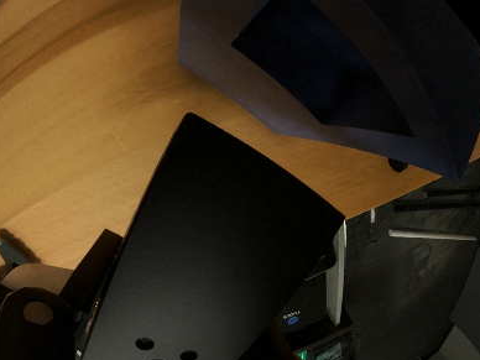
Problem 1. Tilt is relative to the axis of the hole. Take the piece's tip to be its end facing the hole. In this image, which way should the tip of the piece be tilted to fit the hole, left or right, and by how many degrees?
Right, 7 degrees
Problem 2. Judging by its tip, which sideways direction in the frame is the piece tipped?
Left
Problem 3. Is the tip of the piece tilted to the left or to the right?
The tip is tilted to the left.
